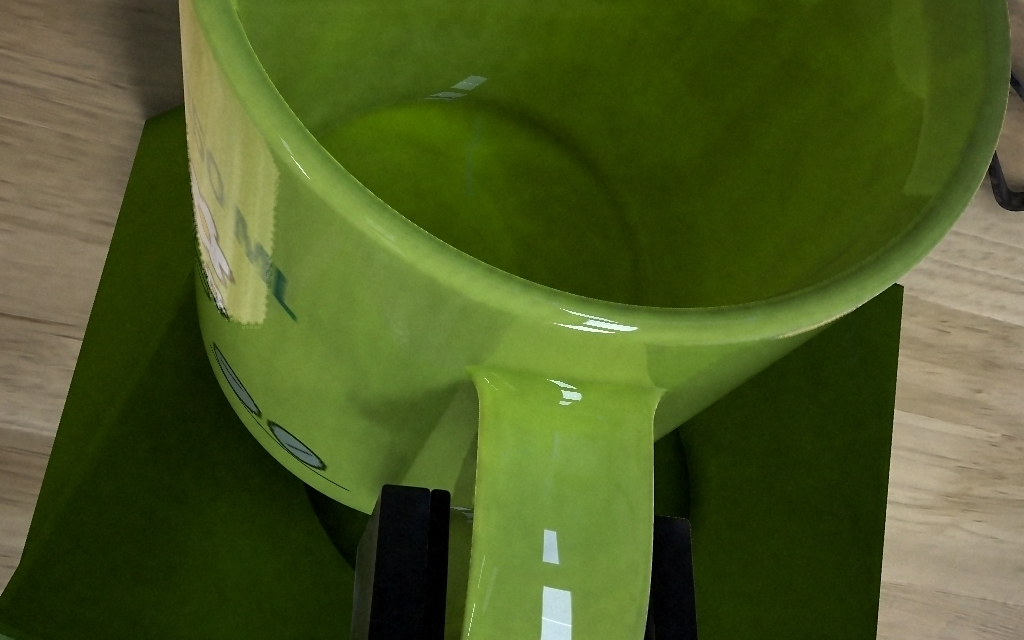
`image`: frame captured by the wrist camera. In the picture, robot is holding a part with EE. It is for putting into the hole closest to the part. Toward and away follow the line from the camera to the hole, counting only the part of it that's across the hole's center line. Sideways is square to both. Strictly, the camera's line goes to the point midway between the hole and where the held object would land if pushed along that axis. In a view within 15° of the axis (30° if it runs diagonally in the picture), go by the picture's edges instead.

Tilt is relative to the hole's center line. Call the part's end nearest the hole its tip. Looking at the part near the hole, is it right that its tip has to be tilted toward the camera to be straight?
Yes
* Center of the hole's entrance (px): [513, 432]
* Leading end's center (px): [445, 288]
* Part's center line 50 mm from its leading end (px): [516, 149]
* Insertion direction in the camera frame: [-0.29, 0.52, 0.81]
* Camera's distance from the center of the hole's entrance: 22.2 cm
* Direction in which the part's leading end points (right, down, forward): [-0.25, 0.35, 0.91]
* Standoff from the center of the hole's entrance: 32.3 mm
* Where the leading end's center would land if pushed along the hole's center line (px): [405, 376]
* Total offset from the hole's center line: 24.1 mm
